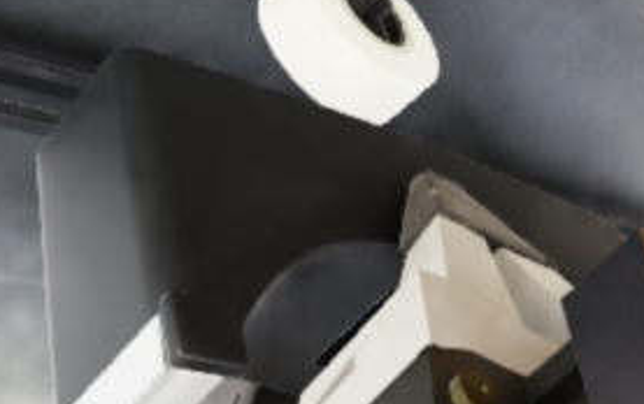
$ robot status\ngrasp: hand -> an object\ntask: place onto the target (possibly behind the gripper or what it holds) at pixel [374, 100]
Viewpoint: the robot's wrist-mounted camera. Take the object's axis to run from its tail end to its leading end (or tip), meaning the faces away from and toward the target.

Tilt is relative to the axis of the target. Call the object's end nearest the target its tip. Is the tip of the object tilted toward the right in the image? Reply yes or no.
no
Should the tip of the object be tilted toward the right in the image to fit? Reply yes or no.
yes
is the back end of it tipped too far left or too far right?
right
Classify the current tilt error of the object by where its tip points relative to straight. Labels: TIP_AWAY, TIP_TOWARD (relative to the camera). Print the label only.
TIP_AWAY
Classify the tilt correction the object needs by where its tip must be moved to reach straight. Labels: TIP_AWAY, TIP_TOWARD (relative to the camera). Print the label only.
TIP_TOWARD
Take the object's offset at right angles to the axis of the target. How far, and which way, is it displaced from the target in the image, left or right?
7.1 mm left
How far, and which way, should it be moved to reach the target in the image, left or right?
7.1 mm right
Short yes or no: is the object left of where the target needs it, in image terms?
Yes
